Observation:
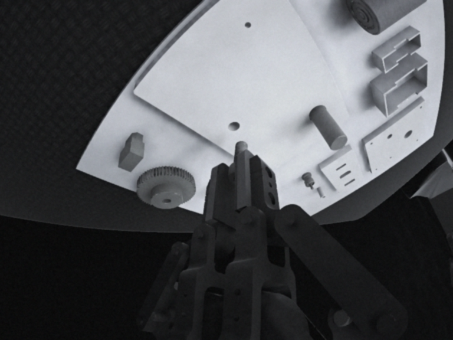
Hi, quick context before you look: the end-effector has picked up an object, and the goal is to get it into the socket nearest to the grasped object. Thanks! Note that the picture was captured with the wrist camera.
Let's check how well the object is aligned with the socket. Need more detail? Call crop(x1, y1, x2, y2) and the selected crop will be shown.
crop(190, 90, 290, 190)
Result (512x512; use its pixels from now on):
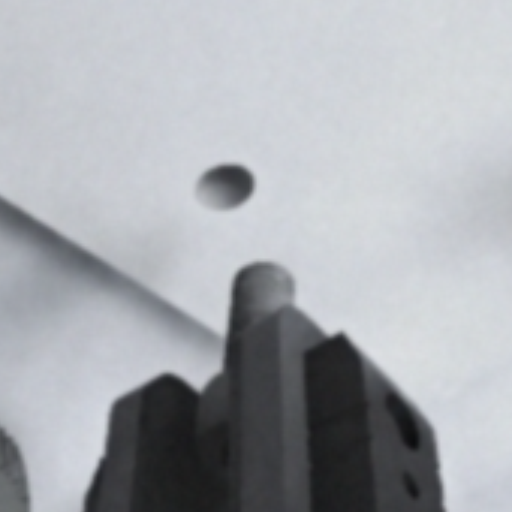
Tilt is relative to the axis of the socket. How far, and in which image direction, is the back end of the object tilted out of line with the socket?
16° to the left
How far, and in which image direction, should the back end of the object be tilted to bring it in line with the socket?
16° to the right
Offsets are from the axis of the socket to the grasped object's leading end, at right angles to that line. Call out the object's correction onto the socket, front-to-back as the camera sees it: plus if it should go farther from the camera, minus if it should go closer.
+6 mm
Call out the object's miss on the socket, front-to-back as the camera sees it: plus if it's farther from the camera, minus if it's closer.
-6 mm
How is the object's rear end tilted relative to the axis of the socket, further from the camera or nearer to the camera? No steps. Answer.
nearer
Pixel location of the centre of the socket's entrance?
[224, 188]
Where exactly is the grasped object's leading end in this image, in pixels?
[264, 284]
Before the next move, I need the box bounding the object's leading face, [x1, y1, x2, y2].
[233, 260, 294, 306]
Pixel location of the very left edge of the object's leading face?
[234, 288]
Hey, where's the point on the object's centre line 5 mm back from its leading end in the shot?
[261, 311]
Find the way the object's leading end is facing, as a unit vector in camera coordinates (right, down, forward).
[0.11, -0.76, 0.64]
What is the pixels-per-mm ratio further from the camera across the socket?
5.0
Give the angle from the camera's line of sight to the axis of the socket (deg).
43
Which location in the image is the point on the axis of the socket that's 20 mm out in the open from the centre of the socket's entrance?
[256, 284]
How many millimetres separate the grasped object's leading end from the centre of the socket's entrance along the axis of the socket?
25 mm
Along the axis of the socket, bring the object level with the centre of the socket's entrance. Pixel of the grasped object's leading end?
[221, 160]
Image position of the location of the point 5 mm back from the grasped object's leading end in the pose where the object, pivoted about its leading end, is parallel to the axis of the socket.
[273, 312]
